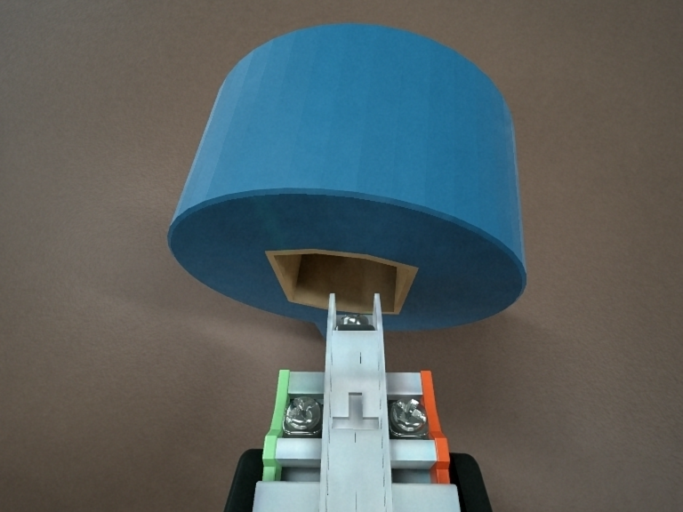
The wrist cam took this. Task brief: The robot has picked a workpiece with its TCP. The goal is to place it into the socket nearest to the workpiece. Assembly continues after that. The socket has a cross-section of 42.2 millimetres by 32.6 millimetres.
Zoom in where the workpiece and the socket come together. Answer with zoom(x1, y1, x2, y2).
zoom(250, 112, 650, 512)
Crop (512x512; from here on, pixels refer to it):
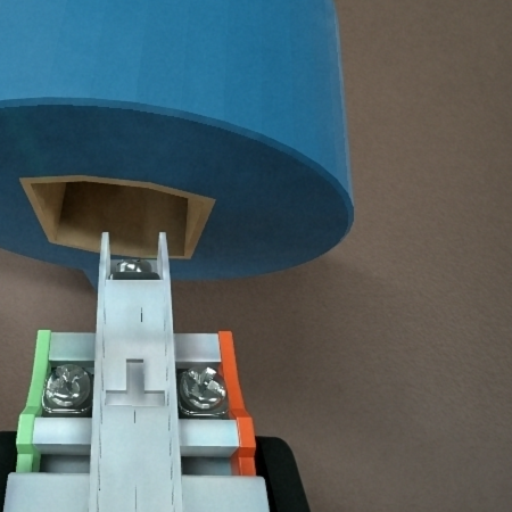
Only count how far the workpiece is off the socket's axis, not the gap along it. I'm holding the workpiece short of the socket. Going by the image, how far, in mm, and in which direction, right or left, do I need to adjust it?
4.5 mm, left
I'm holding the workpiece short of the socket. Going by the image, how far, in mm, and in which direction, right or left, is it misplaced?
4.5 mm, right
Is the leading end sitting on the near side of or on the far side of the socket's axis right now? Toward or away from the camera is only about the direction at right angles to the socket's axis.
Near side
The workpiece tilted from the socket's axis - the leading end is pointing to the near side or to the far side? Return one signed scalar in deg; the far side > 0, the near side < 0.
14
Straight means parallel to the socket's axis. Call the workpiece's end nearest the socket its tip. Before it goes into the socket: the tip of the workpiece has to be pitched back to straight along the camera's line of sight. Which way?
Toward the lens
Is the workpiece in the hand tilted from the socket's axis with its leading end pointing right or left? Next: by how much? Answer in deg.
Left, 6°
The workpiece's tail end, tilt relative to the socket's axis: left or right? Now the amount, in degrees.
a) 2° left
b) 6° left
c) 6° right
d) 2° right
c
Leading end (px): [133, 276]
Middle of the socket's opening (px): [117, 224]
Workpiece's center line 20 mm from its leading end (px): [134, 386]
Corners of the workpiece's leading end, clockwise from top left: [102, 228], [165, 228], [157, 313], [109, 313]
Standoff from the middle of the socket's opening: 13.0 mm
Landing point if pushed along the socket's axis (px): [140, 214]
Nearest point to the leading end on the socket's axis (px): [110, 283]
